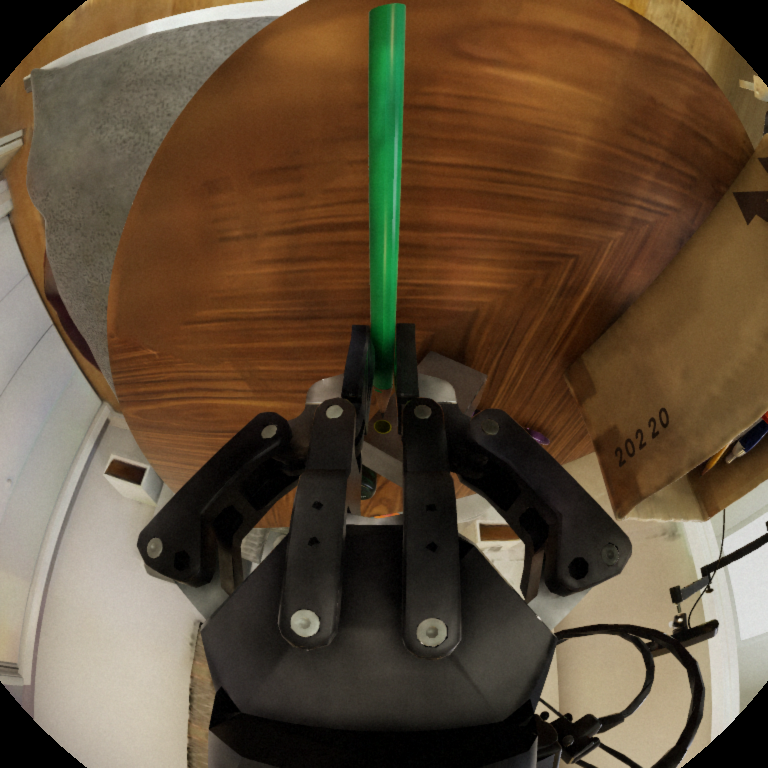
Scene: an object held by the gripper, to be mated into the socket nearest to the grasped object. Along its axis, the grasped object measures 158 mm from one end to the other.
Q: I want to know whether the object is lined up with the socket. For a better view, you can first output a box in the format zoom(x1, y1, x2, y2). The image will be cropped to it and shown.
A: zoom(330, 360, 430, 460)
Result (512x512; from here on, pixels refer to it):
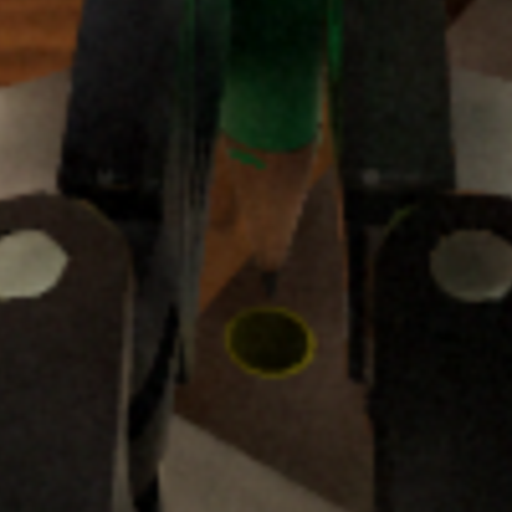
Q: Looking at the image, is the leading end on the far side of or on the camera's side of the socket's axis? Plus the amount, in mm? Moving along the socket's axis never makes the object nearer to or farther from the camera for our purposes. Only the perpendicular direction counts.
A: Far side, 3.6 mm
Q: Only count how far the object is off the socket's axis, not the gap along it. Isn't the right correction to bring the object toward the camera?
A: Yes
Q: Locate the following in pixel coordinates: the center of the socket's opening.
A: (269, 341)
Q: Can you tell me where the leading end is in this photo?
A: (269, 297)
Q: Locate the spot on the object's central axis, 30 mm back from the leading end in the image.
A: (272, 70)
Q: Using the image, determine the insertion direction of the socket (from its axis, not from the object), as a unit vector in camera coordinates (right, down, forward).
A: [0.00, 0.69, 0.73]
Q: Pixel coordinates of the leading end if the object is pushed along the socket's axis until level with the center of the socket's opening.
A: (269, 310)
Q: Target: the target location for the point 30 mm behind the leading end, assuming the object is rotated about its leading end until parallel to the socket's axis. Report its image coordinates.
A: (269, 68)
